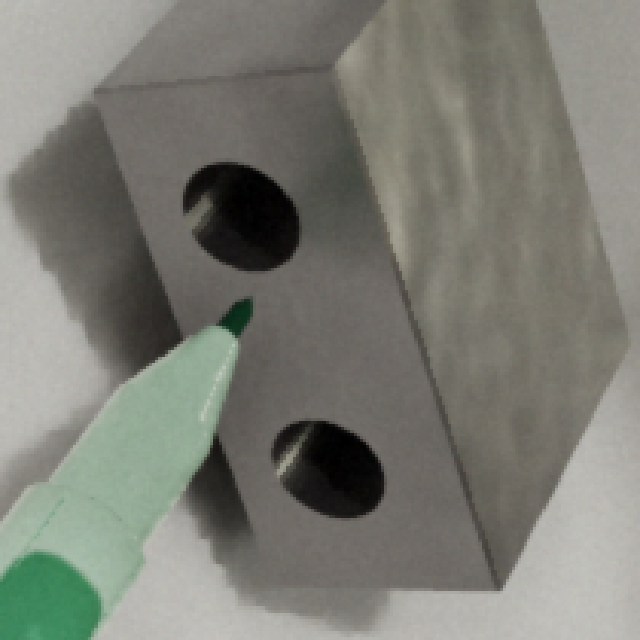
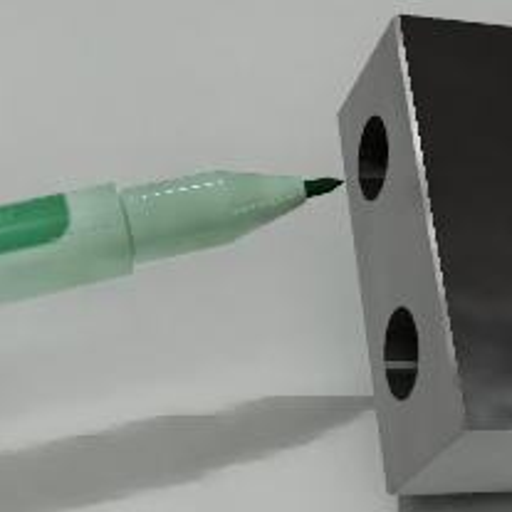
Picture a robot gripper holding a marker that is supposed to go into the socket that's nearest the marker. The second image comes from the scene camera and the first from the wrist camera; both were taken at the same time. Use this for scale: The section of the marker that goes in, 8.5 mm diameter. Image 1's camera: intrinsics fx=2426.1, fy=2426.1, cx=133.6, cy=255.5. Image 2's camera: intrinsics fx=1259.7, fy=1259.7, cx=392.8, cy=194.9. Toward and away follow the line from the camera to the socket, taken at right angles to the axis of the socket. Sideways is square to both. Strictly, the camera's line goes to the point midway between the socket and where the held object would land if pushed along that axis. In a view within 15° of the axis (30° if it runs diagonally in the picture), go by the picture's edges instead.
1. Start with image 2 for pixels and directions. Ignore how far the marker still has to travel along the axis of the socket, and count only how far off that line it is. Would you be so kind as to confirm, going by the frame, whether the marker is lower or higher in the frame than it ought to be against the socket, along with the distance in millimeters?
Lower, 3 mm

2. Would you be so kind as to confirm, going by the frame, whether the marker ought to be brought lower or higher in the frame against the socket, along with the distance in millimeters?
Higher, 3 mm

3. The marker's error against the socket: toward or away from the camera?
Toward

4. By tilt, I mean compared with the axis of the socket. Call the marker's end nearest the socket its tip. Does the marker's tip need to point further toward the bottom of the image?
Yes

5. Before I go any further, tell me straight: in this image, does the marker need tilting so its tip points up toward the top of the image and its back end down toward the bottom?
No

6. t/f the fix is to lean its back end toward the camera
true

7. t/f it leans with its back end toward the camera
false
